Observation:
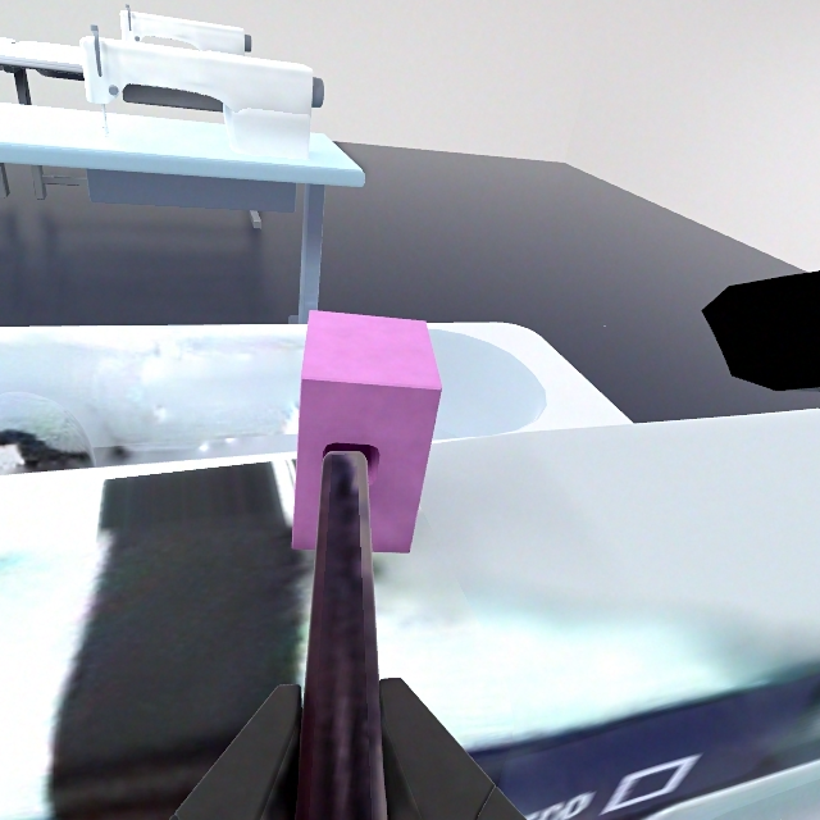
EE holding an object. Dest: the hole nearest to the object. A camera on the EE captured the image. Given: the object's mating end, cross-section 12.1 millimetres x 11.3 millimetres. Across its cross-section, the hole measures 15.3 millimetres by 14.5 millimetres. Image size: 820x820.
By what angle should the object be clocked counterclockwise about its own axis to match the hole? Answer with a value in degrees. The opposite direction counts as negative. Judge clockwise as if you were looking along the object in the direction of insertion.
-6
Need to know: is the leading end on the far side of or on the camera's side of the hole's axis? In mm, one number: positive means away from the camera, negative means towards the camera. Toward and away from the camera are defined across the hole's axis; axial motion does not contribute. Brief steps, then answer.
Leading end at [345, 462], hole at [350, 465]
Gap along the axis ≈ 9.7 mm
Pushed straight in, it lands at [345, 440]
Its miss has a component of 25.2 px towards the camera
Scale that way ≈ 2.99 px/mm
Offset = 25.2 / 2.99 = 8.4 mm
Final answer: -8.4
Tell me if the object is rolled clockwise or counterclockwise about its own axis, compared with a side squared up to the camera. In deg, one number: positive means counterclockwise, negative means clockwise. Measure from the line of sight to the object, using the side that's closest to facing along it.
1
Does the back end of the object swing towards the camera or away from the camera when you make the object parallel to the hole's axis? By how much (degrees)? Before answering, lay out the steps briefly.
If it were straight, the object would be seen about 38° from end-on
It's seen about 47° from end-on
Its back end leans 47 - 38 = 9° away from the camera, so its leading end points towards the camera
Final answer: 9 degrees towards
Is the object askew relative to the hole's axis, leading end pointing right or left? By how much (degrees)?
0 degrees
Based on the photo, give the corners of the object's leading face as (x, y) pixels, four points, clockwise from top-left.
[323, 448], [365, 447], [365, 475], [325, 476]
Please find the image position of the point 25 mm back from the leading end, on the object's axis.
[344, 545]
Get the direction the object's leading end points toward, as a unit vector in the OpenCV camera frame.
[-0.07, -0.68, 0.73]
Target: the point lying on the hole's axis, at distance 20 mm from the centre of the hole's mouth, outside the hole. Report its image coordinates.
[350, 515]
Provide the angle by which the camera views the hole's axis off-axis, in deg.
38
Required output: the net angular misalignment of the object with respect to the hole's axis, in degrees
10
